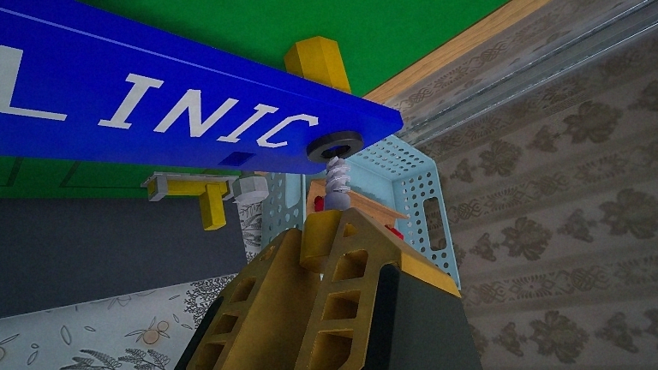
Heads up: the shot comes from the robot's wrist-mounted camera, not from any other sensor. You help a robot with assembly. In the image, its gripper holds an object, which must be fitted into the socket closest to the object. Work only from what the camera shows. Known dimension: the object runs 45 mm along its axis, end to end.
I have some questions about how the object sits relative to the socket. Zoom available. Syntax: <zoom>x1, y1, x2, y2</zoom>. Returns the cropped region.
<zoom>290, 100, 440, 250</zoom>
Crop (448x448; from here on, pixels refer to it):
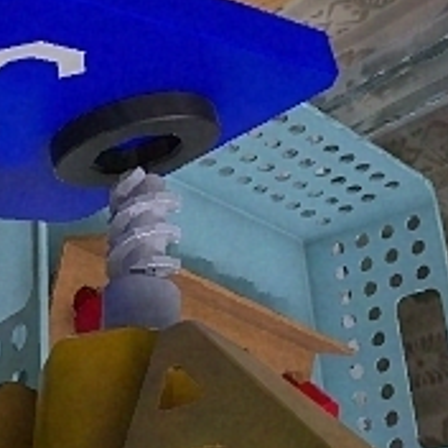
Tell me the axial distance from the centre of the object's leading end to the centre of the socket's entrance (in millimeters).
3.3
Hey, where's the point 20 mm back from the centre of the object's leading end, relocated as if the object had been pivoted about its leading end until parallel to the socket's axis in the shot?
(181, 319)
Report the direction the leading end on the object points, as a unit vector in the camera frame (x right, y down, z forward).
[0.04, -0.87, 0.50]
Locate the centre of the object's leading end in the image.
(145, 183)
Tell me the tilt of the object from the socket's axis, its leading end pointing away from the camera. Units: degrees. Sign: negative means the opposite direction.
+17
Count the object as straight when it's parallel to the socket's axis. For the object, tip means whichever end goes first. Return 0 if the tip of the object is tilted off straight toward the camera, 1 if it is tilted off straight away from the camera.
1
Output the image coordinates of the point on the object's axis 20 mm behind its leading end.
(141, 310)
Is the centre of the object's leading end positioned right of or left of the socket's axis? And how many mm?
0.0 mm
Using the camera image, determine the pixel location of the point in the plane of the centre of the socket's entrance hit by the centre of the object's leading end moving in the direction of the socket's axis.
(140, 161)
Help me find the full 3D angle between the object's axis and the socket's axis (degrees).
22
